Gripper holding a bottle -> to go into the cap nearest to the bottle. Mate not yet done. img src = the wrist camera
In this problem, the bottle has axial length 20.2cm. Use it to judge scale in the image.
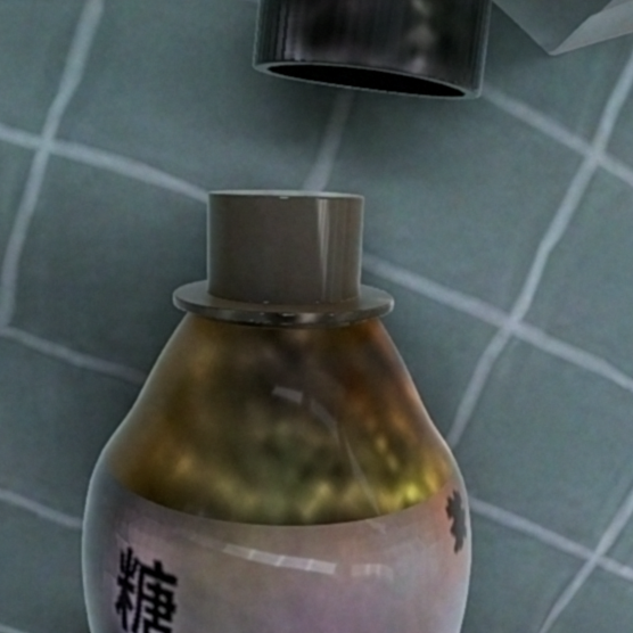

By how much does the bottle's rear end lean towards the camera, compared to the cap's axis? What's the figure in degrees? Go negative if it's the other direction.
1
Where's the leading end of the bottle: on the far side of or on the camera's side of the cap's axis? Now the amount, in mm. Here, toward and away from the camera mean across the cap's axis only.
1.4 mm to the camera's side
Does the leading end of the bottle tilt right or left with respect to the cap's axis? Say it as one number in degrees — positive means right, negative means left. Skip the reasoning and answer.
-4
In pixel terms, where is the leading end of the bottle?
(285, 192)
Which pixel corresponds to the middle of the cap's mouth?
(366, 79)
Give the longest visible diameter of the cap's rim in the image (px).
200
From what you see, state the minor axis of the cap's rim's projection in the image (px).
20
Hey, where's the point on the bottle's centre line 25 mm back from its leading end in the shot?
(282, 358)
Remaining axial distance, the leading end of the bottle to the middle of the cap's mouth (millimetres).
17.8 mm
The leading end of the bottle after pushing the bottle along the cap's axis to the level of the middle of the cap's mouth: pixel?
(297, 71)
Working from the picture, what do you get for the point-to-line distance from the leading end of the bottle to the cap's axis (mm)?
9.6
